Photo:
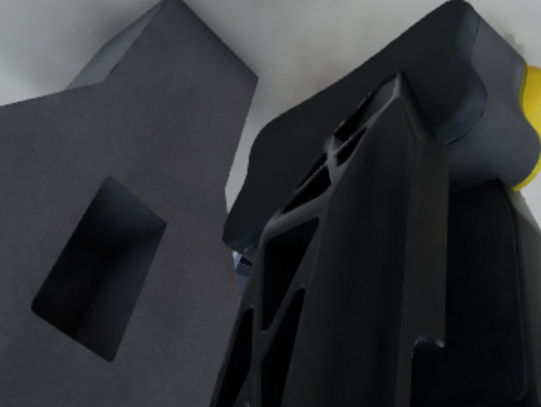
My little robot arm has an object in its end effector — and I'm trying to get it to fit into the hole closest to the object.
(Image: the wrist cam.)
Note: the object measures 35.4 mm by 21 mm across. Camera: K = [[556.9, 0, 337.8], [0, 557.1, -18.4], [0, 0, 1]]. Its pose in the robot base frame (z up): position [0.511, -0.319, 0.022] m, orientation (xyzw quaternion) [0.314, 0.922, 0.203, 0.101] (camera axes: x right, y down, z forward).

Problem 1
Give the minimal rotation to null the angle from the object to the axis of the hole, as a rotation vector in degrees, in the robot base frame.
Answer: [0, -8, -7]
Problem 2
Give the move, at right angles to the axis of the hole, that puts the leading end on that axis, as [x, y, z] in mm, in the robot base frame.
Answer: [0.0, -16.4, 10.9]
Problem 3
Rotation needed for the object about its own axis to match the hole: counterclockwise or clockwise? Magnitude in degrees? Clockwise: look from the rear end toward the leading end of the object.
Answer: clockwise, 1°
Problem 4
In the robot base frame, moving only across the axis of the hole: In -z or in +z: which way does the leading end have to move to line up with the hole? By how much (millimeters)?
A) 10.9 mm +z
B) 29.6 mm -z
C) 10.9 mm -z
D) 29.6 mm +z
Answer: A
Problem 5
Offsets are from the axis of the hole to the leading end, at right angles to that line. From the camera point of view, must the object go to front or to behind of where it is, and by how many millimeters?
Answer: To front, 18.3 mm
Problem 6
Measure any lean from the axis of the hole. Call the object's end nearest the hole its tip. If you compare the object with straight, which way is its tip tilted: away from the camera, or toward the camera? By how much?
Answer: Away from the camera, 11 degrees
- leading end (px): (266, 205)
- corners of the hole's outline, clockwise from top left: (107, 172), (169, 223), (111, 366), (28, 308)
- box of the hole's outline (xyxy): [28, 172, 169, 366]
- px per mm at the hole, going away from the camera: 3.7
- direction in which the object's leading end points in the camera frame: [-0.69, 0.55, 0.47]
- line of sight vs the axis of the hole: 41°
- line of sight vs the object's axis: 44°
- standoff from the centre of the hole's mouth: 33.1 mm
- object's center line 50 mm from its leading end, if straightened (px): (438, 110)
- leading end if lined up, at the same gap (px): (208, 200)
